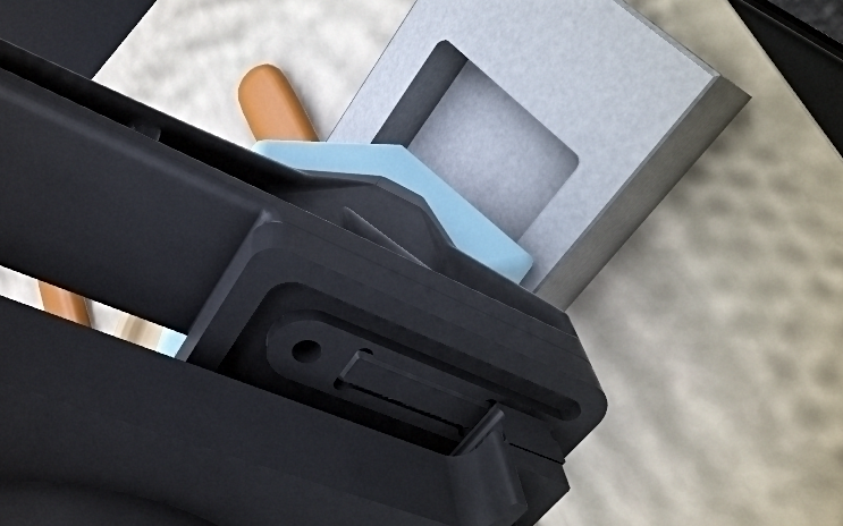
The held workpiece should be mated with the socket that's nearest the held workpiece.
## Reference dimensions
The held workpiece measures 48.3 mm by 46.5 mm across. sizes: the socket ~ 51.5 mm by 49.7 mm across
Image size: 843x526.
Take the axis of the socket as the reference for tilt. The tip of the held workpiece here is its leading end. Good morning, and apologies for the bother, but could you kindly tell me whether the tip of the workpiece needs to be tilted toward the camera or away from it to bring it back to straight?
Toward
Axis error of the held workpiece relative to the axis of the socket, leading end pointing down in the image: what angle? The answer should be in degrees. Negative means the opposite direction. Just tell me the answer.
-4
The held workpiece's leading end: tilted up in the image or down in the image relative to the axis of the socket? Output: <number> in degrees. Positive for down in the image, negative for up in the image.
-4
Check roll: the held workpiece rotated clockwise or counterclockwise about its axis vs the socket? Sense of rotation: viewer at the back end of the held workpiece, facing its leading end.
Counterclockwise
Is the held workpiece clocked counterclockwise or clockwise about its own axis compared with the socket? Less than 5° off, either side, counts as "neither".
neither
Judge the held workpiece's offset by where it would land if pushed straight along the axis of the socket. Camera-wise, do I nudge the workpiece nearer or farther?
nearer
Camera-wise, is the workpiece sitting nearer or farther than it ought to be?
farther
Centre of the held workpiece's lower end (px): (419, 268)
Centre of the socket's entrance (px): (451, 173)
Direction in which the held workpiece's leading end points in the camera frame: [0.52, -0.11, 0.85]
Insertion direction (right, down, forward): [0.55, -0.03, 0.83]
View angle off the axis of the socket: 31°
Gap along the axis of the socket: 3.0 mm
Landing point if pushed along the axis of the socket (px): (426, 268)
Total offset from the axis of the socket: 25.8 mm
